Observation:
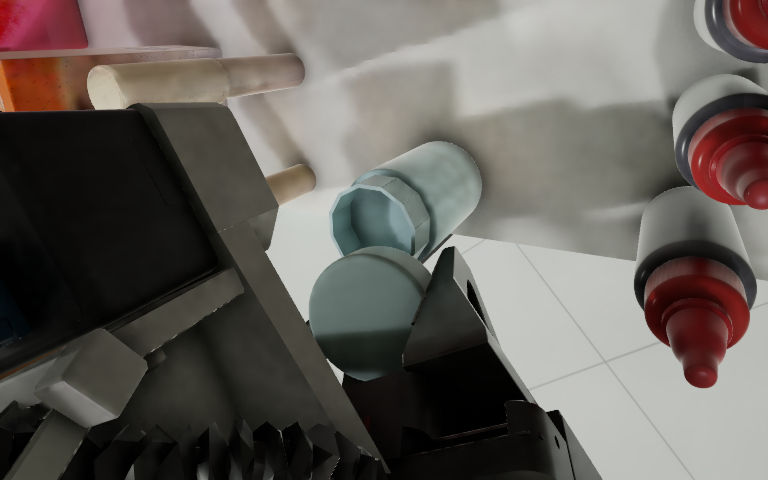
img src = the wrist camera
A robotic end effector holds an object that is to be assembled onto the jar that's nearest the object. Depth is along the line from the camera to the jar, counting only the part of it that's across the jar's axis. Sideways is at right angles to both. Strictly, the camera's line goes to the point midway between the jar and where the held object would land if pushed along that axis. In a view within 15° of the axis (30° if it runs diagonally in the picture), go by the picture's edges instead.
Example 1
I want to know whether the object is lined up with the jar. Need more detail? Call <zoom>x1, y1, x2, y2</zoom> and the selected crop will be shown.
<zoom>190, 70, 550, 430</zoom>
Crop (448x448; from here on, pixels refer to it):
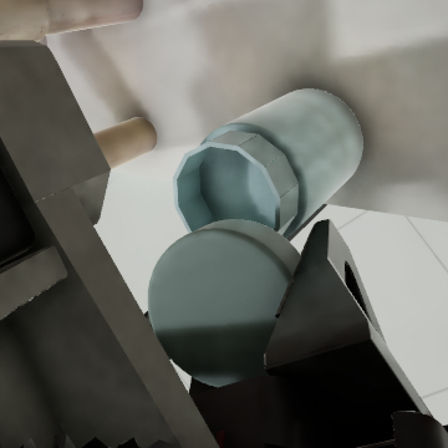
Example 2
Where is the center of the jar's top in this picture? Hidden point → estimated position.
(224, 202)
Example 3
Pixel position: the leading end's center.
(241, 293)
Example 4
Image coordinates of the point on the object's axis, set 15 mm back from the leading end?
(221, 310)
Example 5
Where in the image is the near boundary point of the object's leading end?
(298, 249)
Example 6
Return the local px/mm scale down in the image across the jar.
3.5
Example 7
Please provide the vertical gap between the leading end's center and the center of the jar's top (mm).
13.5 mm
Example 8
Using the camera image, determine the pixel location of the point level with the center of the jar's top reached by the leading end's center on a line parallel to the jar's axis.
(263, 271)
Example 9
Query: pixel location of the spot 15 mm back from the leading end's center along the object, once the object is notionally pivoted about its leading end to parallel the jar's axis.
(213, 321)
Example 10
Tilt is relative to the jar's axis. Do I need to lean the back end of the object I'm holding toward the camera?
No.
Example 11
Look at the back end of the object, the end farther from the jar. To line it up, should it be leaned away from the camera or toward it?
Away
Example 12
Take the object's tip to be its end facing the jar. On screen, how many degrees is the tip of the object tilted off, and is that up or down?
3°, down
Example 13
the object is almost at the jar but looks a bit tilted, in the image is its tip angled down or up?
its tip is angled down.
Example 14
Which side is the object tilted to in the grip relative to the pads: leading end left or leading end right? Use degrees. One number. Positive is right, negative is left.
-1
